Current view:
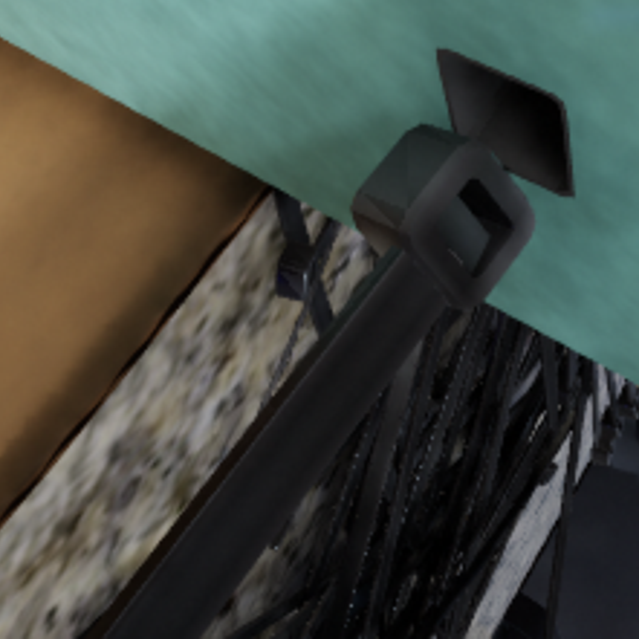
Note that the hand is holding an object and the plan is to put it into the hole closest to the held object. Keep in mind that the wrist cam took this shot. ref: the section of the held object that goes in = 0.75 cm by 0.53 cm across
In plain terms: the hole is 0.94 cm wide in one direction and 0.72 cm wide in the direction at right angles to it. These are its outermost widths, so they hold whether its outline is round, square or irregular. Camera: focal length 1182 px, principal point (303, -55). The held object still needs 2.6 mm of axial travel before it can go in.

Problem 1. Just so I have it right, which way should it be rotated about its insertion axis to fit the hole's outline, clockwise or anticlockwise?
Clockwise
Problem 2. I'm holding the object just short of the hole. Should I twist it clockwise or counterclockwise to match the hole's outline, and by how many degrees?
Clockwise, 27 degrees.
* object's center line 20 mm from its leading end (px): (243, 480)
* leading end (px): (485, 163)
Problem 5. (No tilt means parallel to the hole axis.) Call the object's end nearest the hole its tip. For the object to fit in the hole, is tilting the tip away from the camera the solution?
Yes
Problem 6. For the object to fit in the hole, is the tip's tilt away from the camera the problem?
No
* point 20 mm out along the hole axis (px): (292, 443)
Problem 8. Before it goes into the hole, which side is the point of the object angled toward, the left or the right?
It's angled toward the right.
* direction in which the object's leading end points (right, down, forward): [0.63, -0.67, 0.40]
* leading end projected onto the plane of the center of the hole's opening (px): (509, 127)
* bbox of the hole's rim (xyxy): [438, 49, 570, 197]
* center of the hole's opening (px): (506, 124)
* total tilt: 4°
